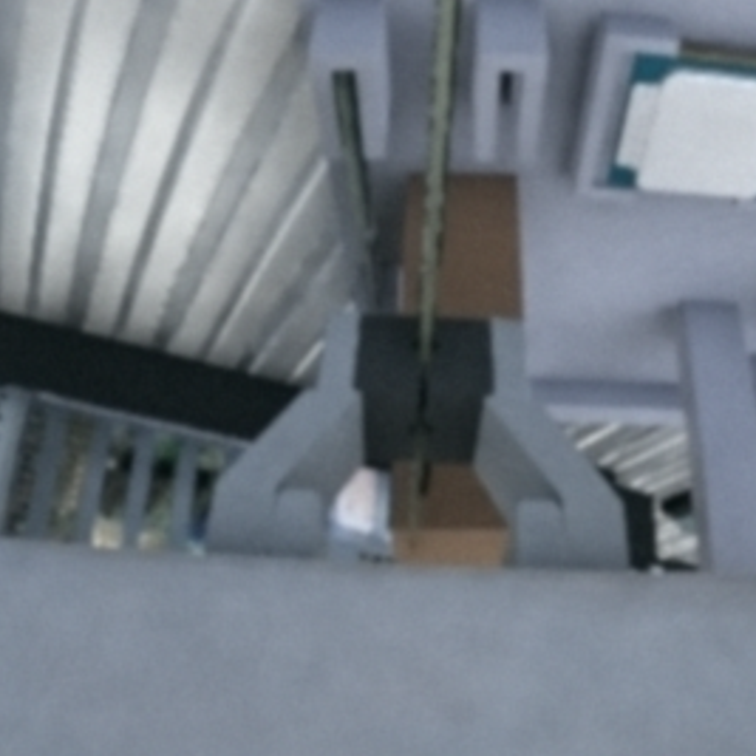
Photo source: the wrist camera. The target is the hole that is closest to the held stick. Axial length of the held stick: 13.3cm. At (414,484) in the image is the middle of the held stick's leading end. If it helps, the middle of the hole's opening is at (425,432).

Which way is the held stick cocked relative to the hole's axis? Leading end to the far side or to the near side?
near side
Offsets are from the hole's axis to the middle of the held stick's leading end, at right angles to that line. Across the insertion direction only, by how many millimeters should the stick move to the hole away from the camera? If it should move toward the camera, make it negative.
+17 mm
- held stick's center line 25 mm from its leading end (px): (418,420)
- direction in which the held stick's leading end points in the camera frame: [-0.04, 0.52, 0.85]
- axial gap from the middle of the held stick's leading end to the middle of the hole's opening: 10 mm
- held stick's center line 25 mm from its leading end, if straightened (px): (410,438)
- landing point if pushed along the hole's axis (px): (416,499)
